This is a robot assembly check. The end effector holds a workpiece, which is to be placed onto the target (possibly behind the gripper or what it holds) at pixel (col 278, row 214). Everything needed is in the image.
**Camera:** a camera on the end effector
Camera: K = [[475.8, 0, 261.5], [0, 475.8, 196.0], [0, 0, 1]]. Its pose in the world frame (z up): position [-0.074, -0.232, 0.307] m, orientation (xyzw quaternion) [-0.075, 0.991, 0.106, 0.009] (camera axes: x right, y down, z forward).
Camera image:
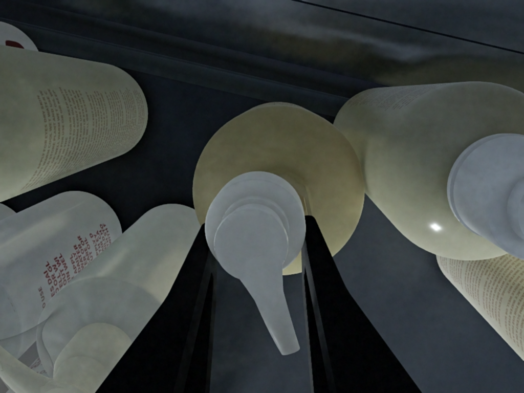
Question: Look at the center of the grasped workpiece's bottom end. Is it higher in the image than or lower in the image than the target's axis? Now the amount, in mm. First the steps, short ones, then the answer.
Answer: Leading end at [258, 216], target at [278, 214]
Gap along the axis ≈ 9.8 mm
Pushed straight on, it lands at [259, 209]
Its miss has a component of 4.8 px toward the top of the picture
Scale that way ≈ 2.83 px/mm
Offset = 4.8 / 2.83 = 1.7 mm
So: Higher, 1.7 mm
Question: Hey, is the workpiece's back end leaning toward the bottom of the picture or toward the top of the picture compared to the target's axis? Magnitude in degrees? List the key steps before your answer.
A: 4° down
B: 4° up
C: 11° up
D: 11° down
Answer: Leading end at [258, 216]
30 mm back along its center line: [253, 237]
If it were straight, that would be at [253, 245]
The difference has a component of 8.1 px toward the top of the picture
At about 3.67 px/mm, that's 8.1 / 3.67 = 2.2 mm
Its back end leans asin(2.2 / 30) = 4° that way, so its leading end points toward the bottom of the picture
So: B
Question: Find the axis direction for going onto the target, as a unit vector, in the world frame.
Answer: [0.00, 0.00, -1.00]
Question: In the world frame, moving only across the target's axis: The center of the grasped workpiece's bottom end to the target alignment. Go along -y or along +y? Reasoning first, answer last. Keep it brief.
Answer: Move right ≈ 6.5 mm, along [-0.99, -0.15, 0.00]
Move toward the bottom of the picture ≈ 1.7 mm, along [-0.15, 0.99, 0.00]
y: 6.5 × -0.15 + 1.7 × 0.99 = 0.7 mm
So: +y
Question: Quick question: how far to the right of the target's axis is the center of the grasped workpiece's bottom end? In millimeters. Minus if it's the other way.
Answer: -6.5
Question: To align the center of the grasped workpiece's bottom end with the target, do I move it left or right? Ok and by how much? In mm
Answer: Right, 6.5 mm
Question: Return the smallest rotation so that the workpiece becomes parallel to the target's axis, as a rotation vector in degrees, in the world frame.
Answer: [-4, -1, 0]
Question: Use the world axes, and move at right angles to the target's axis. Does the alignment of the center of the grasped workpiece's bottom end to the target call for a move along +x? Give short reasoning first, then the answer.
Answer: Move right ≈ 6.5 mm, along [-0.99, -0.15, 0.00]
Move toward the bottom of the picture ≈ 1.7 mm, along [-0.15, 0.99, 0.00]
x: 6.5 × -0.99 + 1.7 × -0.15 = -6.7 mm
So: No
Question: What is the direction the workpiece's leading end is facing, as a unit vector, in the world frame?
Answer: [-0.01, 0.07, -1.00]
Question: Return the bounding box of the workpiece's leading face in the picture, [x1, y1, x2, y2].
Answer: [213, 171, 303, 260]
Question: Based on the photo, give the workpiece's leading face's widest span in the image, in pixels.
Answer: 91 px
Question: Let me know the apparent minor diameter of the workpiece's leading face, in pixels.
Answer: 89 px
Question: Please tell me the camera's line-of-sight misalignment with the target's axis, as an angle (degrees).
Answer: 14°
